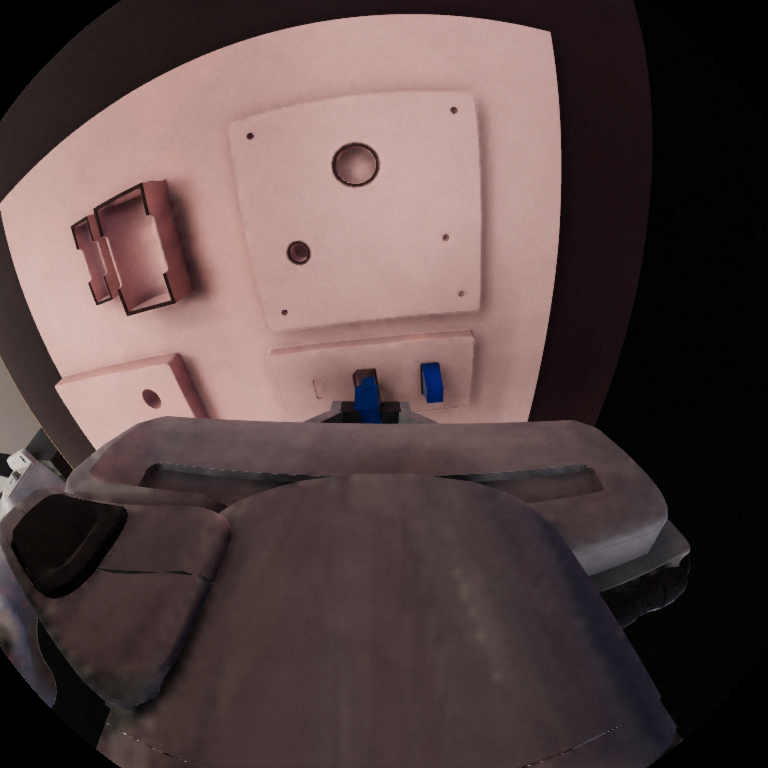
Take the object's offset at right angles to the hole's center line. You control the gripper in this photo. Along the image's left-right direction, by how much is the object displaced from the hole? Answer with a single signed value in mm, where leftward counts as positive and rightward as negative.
-2.2 mm

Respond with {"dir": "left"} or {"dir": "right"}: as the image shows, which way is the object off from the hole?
{"dir": "right"}

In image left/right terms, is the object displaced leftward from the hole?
No

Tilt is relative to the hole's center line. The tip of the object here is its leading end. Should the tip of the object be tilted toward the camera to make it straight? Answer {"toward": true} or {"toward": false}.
{"toward": false}

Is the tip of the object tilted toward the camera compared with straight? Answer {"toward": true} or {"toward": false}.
{"toward": true}

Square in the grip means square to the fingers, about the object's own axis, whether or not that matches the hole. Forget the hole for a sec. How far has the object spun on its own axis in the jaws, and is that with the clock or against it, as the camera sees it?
11 degrees against the clock

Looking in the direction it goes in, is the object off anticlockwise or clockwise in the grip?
anticlockwise
